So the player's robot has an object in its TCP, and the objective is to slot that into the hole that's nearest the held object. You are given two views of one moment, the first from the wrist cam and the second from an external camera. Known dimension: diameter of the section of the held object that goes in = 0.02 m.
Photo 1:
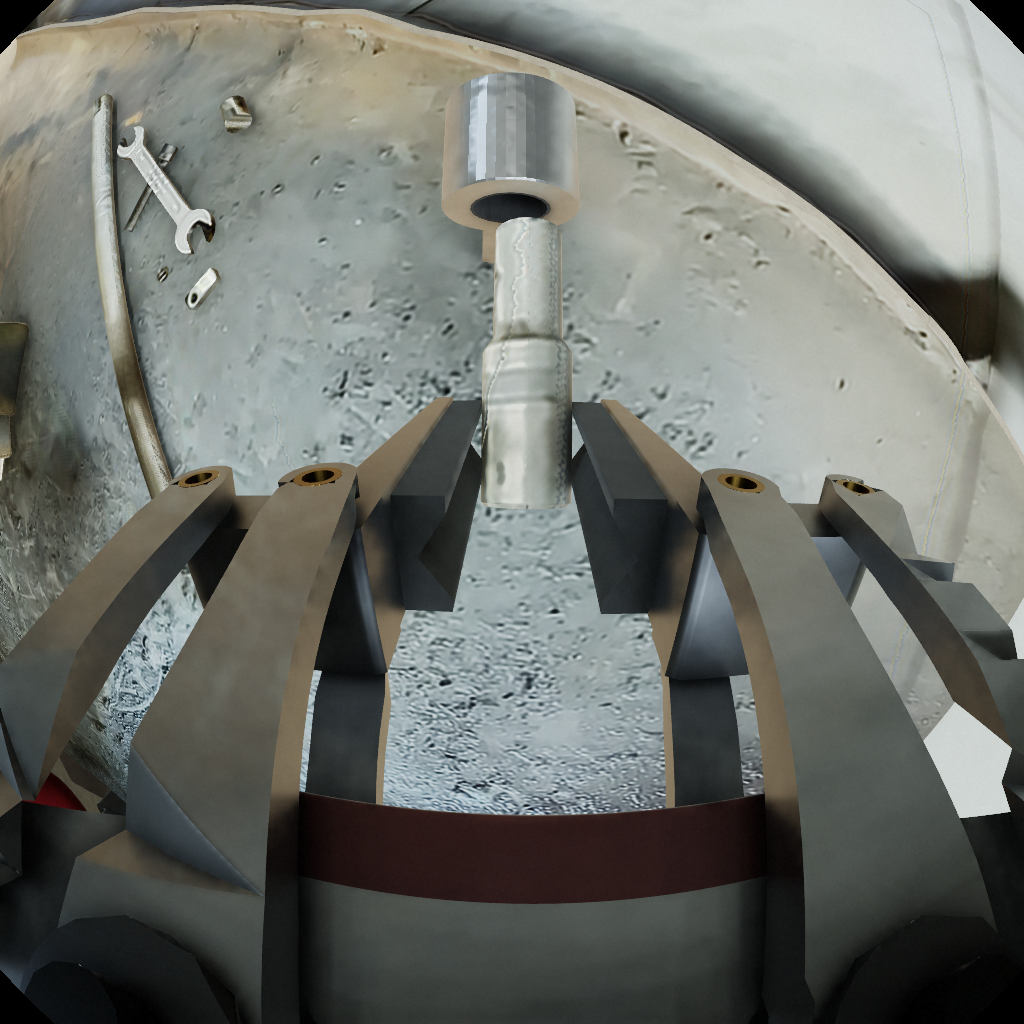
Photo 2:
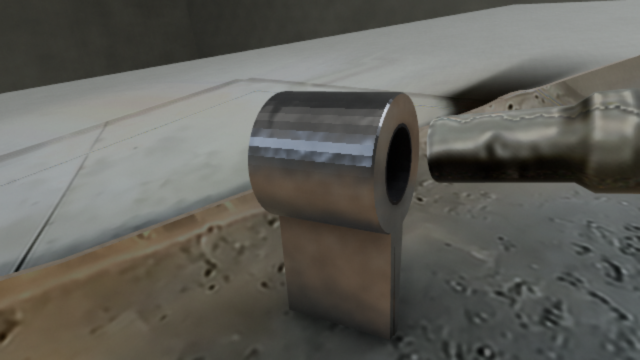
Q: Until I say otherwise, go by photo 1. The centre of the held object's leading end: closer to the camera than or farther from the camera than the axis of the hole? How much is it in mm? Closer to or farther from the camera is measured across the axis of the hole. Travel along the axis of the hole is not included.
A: 3.1 mm closer

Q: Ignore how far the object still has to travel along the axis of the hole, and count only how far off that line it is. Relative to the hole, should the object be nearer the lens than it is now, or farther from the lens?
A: Farther

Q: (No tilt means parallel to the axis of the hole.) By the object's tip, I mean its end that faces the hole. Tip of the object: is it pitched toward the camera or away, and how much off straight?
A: Away, 7°

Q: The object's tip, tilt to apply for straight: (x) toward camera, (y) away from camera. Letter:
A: x

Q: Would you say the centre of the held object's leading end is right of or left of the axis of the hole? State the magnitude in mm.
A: 4.9 mm right

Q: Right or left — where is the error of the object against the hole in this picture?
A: Right

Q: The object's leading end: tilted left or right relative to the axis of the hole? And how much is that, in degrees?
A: 0°
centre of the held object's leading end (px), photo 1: (528,232)
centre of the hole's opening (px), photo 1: (510,208)
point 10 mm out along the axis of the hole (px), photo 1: (510,239)
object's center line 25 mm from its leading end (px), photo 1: (528,314)
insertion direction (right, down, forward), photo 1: [0.00, -0.98, -0.21]
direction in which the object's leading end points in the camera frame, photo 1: [0.01, -1.00, -0.09]
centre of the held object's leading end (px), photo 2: (436,150)
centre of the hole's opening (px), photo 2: (399,164)
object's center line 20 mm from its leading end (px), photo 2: (517,146)
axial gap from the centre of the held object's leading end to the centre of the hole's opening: 8.7 mm
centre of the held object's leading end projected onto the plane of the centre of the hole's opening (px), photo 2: (404,147)
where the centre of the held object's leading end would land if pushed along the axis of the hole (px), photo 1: (528,204)
